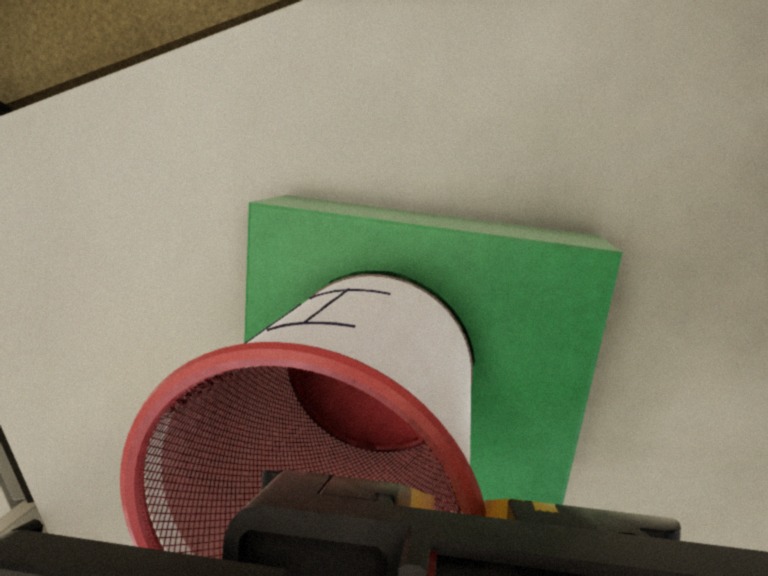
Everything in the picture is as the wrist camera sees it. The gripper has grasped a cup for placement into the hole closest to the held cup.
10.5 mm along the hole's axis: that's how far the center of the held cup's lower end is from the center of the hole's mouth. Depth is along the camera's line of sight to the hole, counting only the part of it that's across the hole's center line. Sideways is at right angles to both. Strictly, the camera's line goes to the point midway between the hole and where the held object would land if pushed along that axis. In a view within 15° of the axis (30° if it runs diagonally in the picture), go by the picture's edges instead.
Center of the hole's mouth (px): [377, 364]
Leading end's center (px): [376, 365]
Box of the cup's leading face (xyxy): [287, 273, 472, 449]
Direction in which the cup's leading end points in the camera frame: [0.20, -0.25, 0.95]
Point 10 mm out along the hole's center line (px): [373, 373]
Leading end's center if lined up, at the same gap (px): [372, 373]
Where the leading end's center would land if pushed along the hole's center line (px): [381, 356]
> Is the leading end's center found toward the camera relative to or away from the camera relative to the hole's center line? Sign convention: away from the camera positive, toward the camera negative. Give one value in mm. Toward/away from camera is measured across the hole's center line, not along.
-4
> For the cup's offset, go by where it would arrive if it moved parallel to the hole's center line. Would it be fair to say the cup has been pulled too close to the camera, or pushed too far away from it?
pulled
